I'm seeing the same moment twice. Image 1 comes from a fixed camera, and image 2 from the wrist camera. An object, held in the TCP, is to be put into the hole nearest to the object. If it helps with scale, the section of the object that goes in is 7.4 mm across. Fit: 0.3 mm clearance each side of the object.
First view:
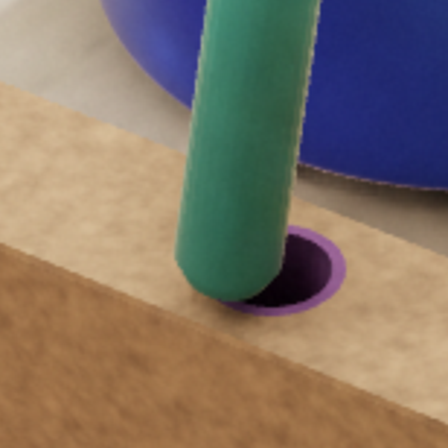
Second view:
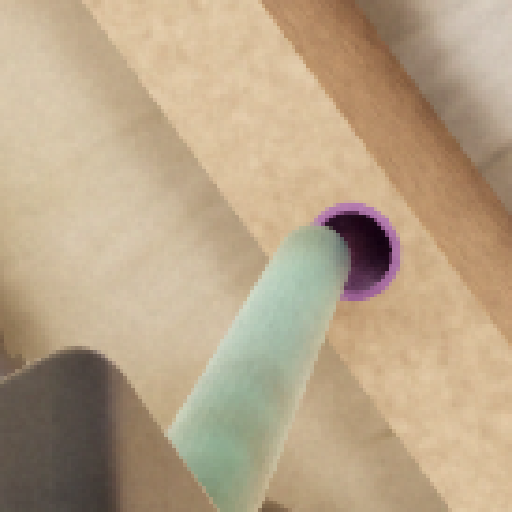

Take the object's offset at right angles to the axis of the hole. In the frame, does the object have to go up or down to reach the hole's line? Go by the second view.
It has to go up in the frame.
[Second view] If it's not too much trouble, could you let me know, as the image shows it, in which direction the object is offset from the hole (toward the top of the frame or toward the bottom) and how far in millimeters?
Toward the bottom of the frame, 0.7 mm
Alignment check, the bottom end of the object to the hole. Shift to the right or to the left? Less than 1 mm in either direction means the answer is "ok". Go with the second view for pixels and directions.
right
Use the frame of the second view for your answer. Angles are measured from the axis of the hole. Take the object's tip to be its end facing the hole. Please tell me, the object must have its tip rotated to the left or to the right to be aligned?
To the right.
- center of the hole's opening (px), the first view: (272, 269)
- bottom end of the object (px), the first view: (225, 276)
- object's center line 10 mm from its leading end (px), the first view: (242, 154)
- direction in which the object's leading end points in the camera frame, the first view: [-0.12, 0.81, 0.57]
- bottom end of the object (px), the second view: (314, 258)
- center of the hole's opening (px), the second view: (352, 251)
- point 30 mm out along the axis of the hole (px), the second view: (282, 301)
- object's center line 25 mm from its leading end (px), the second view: (294, 300)
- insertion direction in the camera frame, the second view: [0.25, -0.15, 0.96]
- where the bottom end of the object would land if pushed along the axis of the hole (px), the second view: (316, 257)
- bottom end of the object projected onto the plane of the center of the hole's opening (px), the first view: (225, 287)
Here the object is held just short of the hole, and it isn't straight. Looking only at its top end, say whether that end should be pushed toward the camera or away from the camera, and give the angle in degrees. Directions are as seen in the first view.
Toward the camera, 3°
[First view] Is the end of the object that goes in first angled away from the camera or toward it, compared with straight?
toward
